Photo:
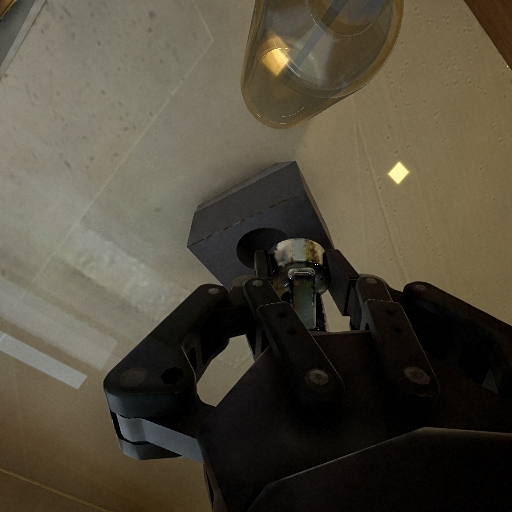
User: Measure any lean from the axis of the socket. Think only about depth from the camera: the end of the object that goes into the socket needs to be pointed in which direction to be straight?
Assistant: Away from the camera
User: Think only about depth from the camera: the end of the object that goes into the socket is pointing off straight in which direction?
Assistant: Toward the camera
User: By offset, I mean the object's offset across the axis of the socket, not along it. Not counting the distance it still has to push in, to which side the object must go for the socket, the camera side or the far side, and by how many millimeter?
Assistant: To the far side, 3.1 mm.
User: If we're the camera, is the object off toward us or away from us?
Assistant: toward us
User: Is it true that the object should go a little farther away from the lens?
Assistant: Yes
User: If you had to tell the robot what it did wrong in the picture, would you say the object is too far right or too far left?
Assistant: I'd say it's too far right.
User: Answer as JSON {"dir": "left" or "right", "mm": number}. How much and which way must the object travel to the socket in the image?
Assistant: {"dir": "left", "mm": 18.2}
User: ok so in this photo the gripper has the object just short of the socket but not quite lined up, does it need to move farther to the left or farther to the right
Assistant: farther to the left
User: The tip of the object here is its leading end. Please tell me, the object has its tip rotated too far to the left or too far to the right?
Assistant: Too far to the right.
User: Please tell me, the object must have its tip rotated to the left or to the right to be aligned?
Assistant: To the left.
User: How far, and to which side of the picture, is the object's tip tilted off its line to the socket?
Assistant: 3° to the right
